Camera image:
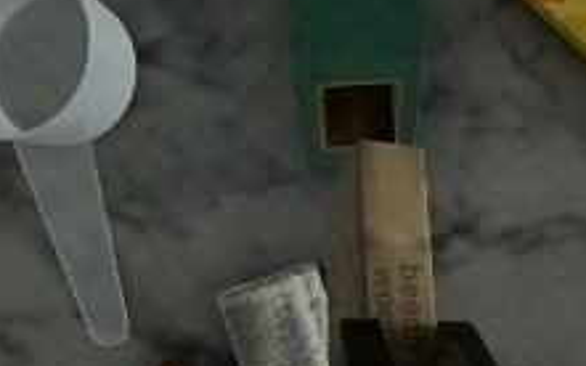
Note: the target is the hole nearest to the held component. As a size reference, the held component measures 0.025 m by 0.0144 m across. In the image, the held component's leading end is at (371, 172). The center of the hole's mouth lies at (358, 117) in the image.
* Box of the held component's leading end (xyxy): [324, 137, 424, 203]
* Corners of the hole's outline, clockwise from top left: (318, 87), (397, 82), (394, 144), (325, 147)
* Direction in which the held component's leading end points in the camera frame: [0.02, -0.91, 0.42]
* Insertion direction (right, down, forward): [0.01, -0.94, 0.34]
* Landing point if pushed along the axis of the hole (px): (368, 107)
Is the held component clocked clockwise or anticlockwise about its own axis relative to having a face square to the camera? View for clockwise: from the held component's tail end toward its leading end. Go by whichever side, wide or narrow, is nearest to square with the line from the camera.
Clockwise
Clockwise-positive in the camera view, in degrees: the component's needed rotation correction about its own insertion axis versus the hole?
-19°
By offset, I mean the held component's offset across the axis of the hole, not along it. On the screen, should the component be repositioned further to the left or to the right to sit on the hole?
It should be repositioned further to the left.
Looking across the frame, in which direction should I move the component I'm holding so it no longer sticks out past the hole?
To the left.
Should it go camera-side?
No.
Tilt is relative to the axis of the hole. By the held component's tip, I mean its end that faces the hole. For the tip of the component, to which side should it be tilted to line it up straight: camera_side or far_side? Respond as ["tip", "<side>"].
["tip", "camera_side"]
